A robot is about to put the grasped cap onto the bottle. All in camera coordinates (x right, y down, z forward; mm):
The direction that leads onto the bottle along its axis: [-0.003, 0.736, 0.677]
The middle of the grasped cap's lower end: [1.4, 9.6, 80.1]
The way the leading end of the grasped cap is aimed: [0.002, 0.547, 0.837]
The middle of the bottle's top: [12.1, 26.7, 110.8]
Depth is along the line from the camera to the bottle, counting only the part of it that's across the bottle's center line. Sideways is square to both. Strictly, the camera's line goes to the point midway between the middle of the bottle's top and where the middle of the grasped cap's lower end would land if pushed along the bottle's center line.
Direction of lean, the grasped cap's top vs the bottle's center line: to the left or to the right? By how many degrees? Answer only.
right, 1°

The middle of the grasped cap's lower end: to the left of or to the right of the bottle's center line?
left

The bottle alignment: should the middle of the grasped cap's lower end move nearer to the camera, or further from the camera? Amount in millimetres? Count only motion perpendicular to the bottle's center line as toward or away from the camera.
further, 12.3 mm

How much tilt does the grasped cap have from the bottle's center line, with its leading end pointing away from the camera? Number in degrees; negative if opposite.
14
